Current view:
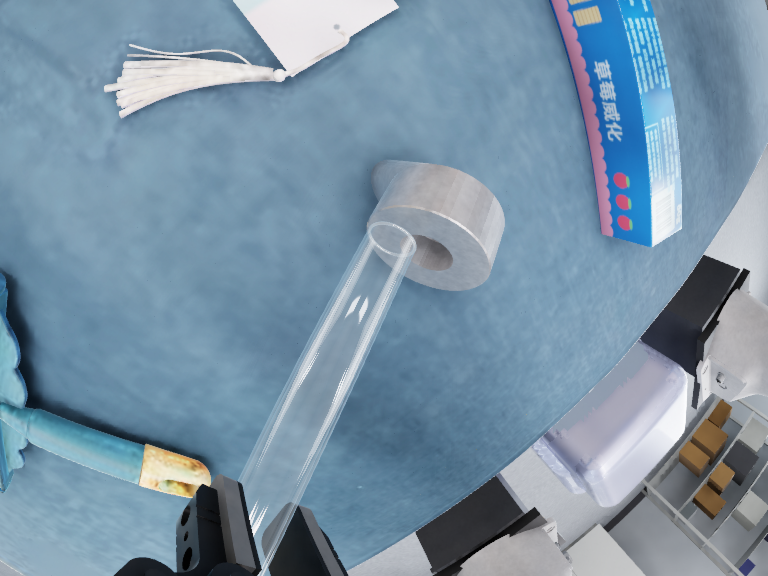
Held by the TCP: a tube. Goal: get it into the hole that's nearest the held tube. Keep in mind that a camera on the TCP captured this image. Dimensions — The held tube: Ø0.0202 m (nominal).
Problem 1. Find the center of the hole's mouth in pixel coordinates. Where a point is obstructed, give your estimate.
(426, 253)
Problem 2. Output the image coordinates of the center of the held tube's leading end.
(392, 238)
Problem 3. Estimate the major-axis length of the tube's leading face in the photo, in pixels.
52
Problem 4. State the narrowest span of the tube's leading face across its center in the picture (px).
29
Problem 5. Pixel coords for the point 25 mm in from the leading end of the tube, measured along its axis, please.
(366, 291)
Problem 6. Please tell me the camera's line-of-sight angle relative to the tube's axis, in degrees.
57
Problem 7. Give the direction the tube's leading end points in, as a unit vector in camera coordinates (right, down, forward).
[0.39, -0.81, 0.44]
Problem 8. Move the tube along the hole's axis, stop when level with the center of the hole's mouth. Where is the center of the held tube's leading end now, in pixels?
(397, 229)
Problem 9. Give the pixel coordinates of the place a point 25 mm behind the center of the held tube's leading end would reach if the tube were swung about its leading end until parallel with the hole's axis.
(365, 291)
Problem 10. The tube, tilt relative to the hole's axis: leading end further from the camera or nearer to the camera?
Further
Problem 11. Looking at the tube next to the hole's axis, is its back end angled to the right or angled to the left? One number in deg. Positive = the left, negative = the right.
-1
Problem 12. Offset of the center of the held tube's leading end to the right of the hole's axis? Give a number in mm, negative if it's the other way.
-15
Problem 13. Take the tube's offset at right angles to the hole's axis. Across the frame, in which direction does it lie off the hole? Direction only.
left
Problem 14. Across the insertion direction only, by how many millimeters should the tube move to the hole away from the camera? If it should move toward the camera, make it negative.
+7 mm
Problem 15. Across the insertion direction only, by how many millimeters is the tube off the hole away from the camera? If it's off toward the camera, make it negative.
-7 mm
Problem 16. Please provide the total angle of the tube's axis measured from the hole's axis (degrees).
2
